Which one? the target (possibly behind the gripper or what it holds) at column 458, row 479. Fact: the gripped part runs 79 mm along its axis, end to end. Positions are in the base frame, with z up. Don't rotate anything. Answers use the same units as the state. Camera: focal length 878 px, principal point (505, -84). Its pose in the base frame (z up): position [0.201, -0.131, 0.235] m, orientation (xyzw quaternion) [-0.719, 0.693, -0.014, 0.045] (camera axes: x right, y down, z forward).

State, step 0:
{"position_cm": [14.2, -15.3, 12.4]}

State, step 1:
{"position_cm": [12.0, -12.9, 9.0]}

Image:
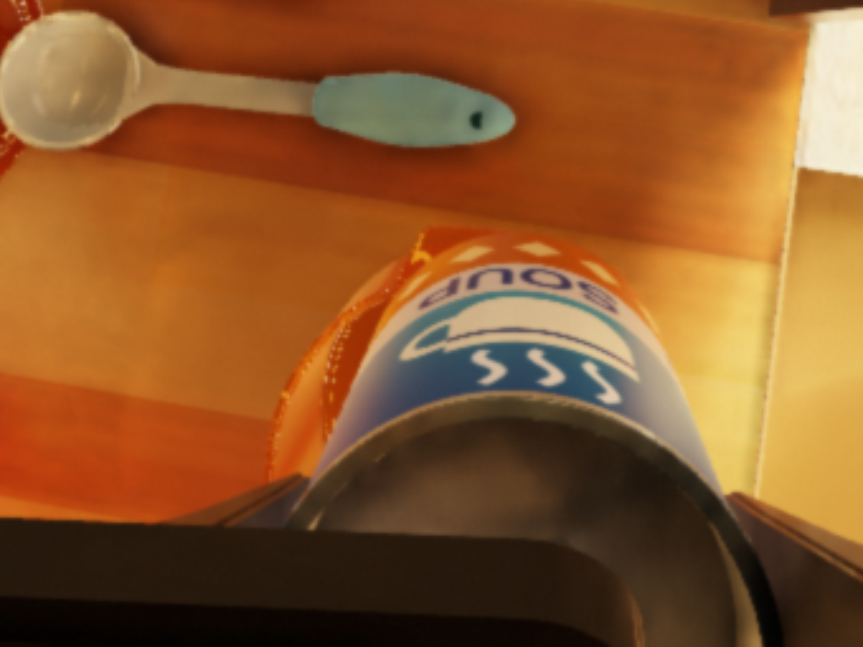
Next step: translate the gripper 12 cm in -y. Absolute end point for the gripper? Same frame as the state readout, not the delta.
[12.0, -24.9, 9.0]
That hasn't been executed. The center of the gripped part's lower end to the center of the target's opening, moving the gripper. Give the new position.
[10.0, -11.7, 8.7]
